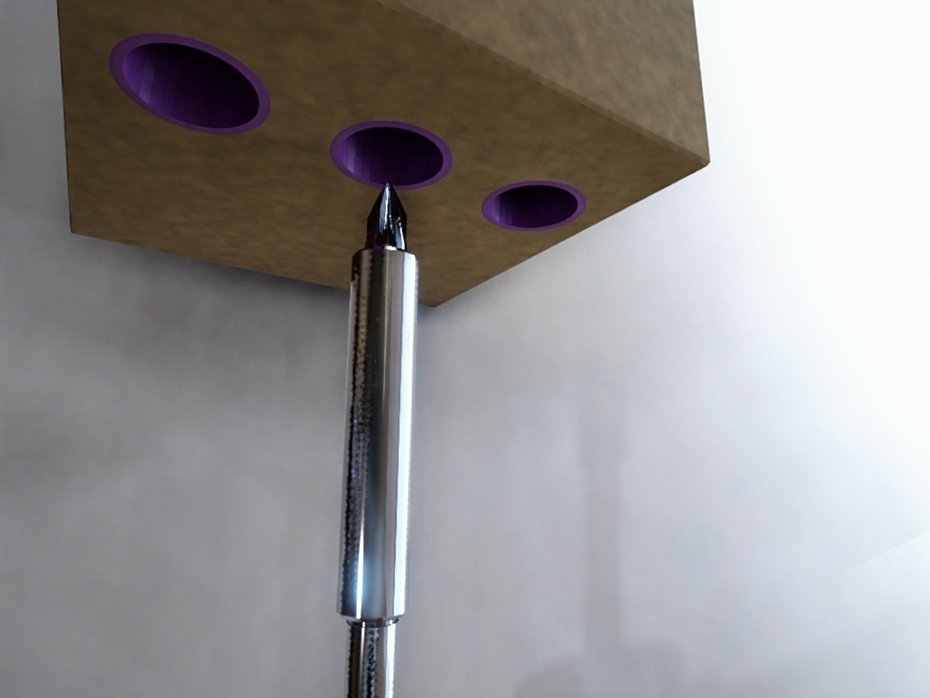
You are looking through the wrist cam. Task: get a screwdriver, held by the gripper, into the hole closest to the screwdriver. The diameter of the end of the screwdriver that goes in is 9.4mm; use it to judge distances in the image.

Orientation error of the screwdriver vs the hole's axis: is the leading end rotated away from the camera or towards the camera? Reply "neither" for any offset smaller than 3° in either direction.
Towards

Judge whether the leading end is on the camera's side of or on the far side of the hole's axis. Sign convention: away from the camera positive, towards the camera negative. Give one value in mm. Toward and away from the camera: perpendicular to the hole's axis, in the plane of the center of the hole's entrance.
2.4

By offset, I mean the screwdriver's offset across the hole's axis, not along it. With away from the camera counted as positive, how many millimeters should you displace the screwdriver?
-2.4 mm

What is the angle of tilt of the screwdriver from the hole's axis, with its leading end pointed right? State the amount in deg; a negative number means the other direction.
-1

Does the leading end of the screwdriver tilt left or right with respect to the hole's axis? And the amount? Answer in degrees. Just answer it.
Left, 1°

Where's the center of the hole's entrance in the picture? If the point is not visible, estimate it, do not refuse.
(391, 158)

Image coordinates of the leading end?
(388, 184)

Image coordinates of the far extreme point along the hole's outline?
(390, 185)

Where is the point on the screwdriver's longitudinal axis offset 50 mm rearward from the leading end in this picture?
(375, 540)

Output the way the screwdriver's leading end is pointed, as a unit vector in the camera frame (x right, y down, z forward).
[0.01, -0.98, 0.18]

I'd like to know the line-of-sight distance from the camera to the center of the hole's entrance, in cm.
8.7 cm

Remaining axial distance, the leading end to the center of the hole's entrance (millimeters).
2.8 mm

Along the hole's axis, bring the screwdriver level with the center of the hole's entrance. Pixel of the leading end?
(388, 167)
